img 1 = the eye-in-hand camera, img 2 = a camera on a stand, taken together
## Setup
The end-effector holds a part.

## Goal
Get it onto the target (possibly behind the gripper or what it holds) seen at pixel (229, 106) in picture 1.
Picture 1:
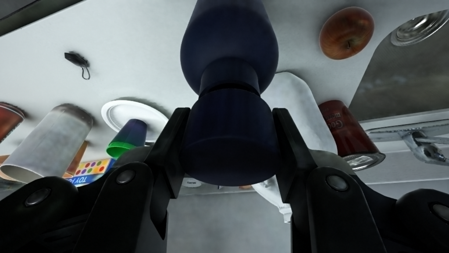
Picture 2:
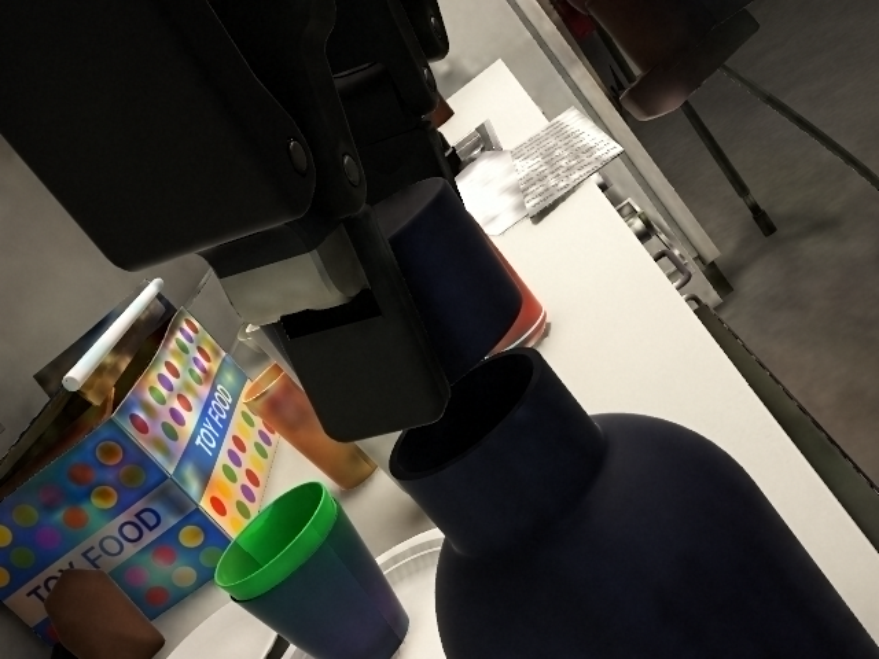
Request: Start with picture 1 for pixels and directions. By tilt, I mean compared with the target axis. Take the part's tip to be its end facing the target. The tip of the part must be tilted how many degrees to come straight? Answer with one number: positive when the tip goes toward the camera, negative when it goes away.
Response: +4°
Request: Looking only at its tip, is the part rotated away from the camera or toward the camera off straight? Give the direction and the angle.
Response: Away from the camera, 4°
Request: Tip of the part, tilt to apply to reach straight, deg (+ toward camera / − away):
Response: 4°
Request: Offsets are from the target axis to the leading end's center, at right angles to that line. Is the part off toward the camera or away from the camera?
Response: toward the camera
